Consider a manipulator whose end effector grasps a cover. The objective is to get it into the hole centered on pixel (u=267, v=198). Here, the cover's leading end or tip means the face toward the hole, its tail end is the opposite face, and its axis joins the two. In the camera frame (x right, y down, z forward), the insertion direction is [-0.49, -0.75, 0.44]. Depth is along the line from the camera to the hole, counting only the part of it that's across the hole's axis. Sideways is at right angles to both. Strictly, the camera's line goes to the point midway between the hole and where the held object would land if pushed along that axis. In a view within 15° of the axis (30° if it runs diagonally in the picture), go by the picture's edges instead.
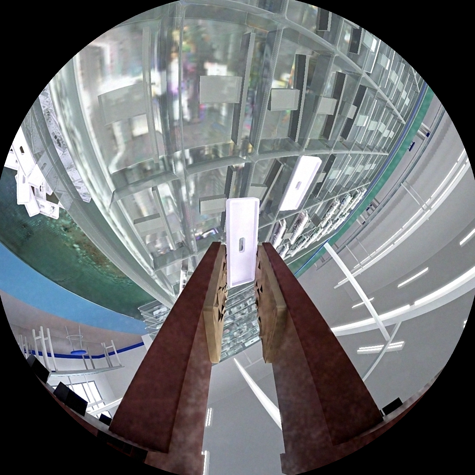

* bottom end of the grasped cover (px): (240, 243)
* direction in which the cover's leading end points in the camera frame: [-0.44, -0.35, 0.83]
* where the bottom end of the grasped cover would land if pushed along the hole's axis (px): (227, 224)
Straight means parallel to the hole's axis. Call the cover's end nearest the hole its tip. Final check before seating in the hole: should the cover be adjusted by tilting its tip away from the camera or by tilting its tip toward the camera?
It should be adjusted by tilting its tip 29° toward the camera.
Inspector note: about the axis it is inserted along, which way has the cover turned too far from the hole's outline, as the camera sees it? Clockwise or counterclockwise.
clockwise
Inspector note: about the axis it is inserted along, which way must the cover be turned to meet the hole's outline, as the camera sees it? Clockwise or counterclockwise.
counterclockwise
